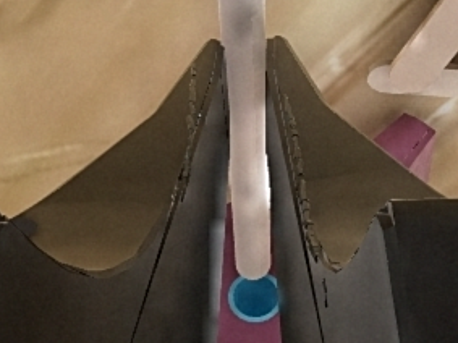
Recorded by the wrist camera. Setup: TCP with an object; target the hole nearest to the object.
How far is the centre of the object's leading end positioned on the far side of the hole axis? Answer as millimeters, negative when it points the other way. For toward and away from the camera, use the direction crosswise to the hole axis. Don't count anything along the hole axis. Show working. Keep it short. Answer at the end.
Leading end at [253, 264], hole at [255, 295]
Gap along the axis ≈ 2.9 mm
Pushed straight in, it lands at [253, 272]
Its miss has a component of 23.2 px away from the camera
Scale that way ≈ 4.56 px/mm
Offset = 23.2 / 4.56 = 5.1 mm
So: 5.1
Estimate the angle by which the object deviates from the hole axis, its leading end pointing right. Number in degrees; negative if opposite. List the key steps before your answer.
Leading end at [253, 264]
50 mm back along its center line: [245, 101]
If it were straight, that would be at [249, 93]
The difference has a component of 4.2 px left
At about 5.98 px/mm, that's 4.2 / 5.98 = 0.7 mm
Its tail end leans asin(0.7 / 50) = 1° that way, so its leading end points right
So: 1
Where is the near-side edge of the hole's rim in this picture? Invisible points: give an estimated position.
[256, 317]
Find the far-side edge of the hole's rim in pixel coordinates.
[255, 275]
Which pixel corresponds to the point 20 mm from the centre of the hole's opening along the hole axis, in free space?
[254, 235]
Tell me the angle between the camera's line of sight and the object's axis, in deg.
31°
